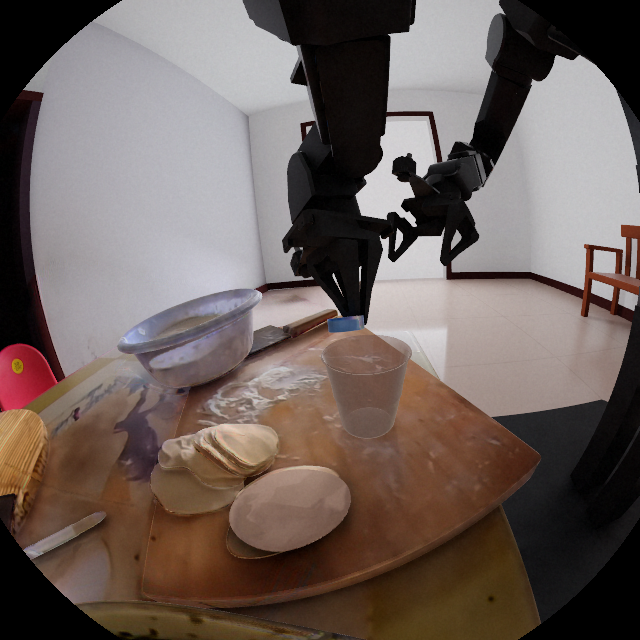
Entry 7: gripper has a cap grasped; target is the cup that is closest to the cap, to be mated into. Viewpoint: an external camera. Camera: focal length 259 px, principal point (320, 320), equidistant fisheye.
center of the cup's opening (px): (366, 351)
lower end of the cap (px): (346, 330)
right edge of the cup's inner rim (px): (409, 347)
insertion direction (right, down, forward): [0.11, 0.95, 0.29]
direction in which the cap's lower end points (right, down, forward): [0.11, 0.99, 0.00]
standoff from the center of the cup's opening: 6.8 mm
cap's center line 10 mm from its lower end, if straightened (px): (345, 320)
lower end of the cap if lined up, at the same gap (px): (365, 343)
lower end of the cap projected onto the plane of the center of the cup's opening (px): (347, 337)
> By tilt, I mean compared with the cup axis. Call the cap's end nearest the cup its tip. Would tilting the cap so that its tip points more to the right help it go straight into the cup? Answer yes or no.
no
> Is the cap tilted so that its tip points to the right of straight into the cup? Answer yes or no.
yes
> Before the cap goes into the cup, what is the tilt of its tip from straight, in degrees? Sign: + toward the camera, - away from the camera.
+17°
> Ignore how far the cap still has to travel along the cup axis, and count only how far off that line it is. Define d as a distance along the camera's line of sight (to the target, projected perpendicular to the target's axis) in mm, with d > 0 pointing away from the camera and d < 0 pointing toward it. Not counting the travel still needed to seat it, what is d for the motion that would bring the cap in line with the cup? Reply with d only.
-32.8
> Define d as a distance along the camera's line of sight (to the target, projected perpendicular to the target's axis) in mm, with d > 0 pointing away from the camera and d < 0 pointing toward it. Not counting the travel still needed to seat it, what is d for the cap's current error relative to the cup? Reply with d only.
32.8
